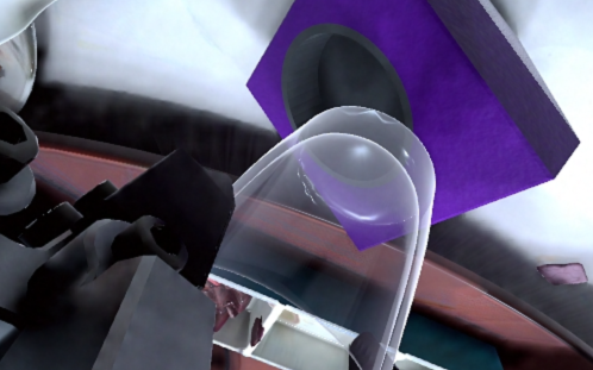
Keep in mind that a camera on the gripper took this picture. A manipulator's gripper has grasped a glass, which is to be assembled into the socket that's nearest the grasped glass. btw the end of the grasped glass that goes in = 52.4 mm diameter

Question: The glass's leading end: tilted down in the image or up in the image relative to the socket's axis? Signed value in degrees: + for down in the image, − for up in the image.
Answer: -14
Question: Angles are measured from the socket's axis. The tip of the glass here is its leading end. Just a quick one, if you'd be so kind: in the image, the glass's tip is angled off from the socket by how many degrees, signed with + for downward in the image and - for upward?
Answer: -14°
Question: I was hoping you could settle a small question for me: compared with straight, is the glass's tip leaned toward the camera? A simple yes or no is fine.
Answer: No
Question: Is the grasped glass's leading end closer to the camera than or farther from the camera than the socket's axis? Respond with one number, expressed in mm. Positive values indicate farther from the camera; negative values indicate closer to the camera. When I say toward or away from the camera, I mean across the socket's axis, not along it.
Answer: -3.3
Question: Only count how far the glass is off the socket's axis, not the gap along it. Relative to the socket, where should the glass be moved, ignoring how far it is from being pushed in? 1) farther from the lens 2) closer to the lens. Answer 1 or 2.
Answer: 1
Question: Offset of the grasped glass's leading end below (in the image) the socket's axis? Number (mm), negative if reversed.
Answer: 21.6
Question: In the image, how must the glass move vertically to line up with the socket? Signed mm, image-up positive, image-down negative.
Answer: +21.6 mm
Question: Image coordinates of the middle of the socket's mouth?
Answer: (339, 112)
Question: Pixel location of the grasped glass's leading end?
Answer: (362, 171)
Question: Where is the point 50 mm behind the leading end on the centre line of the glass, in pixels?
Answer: (294, 284)
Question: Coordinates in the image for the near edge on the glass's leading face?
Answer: (419, 136)
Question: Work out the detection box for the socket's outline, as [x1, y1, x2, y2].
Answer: [286, 33, 404, 180]
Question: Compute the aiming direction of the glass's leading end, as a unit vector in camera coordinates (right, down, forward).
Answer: [0.38, -0.53, 0.76]
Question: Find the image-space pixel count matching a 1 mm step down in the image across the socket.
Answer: 2.8
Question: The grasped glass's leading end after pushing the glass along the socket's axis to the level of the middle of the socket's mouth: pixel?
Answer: (376, 161)
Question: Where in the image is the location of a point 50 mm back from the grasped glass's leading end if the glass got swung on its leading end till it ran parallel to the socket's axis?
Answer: (242, 255)
